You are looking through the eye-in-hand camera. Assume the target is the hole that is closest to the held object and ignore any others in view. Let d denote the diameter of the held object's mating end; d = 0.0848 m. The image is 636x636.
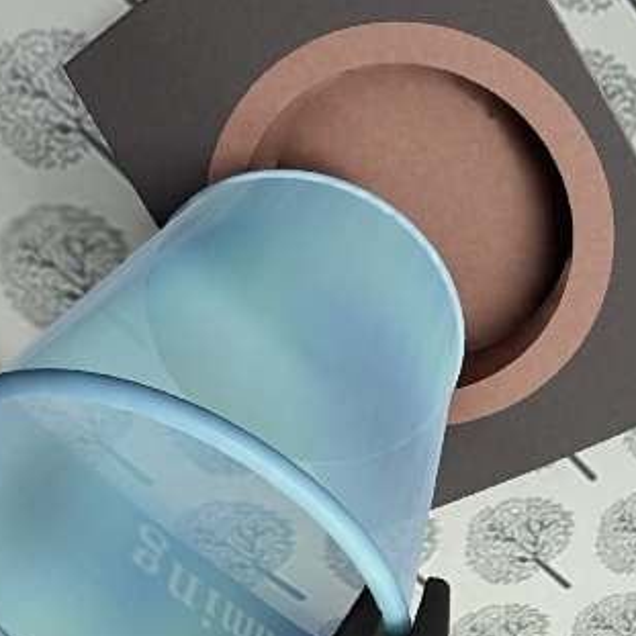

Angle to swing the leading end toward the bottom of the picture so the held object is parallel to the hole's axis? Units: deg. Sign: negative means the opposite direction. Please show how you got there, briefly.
Leading end at [298, 327]
50 mm back along its center line: [231, 443]
If it were straight, that would be at [217, 416]
The difference has a component of 25.2 px toward the bottom of the picture
At about 4.25 px/mm, that's 25.2 / 4.25 = 5.9 mm
Its tail end leans asin(5.9 / 50) = 7° that way, so its leading end points toward the top of the picture
Final answer: 7
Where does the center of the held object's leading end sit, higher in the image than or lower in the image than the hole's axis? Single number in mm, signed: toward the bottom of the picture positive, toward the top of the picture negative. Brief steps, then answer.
Leading end at [298, 327], hole at [398, 237]
Gap along the axis ≈ 11.3 mm
Pushed straight in, it lands at [311, 311]
Its miss has a component of 82.7 px toward the bottom of the picture
Scale that way ≈ 3.66 px/mm
Offset = 82.7 / 3.66 = 22.6 mm
Final answer: 22.6
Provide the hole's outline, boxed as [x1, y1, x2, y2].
[239, 63, 573, 394]
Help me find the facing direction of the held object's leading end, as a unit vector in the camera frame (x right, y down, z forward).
[0.24, -0.40, 0.88]
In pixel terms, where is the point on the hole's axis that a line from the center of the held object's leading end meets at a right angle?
[388, 250]
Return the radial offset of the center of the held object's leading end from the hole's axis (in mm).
32.3 mm
